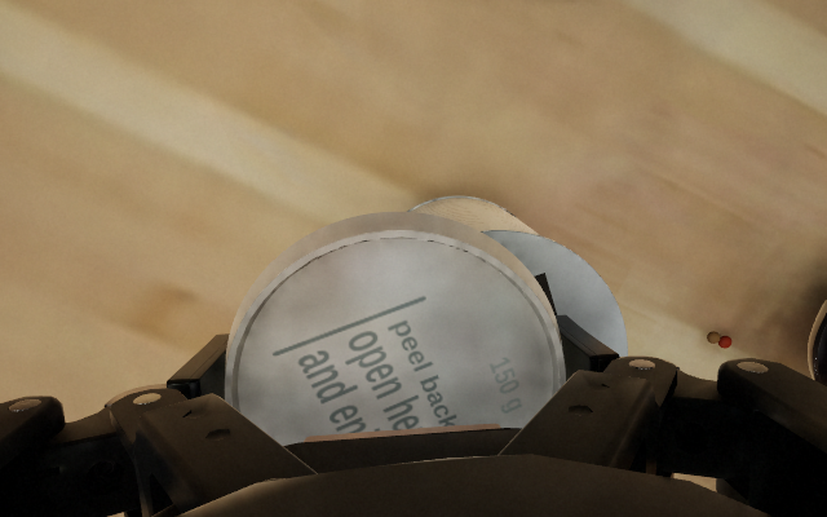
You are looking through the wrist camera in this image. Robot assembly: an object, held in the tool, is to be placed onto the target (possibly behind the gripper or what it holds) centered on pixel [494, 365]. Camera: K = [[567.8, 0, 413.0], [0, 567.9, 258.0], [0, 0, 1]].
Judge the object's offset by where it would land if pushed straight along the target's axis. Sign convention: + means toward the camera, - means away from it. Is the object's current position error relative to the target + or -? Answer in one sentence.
The error is +.
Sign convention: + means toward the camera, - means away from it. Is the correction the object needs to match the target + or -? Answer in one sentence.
The correction is -.
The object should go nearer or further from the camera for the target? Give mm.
Further, 13.1 mm.
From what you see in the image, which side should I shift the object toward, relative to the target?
The right
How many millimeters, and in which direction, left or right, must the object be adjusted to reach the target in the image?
24.8 mm, right
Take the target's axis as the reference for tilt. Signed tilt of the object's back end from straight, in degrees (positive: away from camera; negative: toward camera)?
+4°
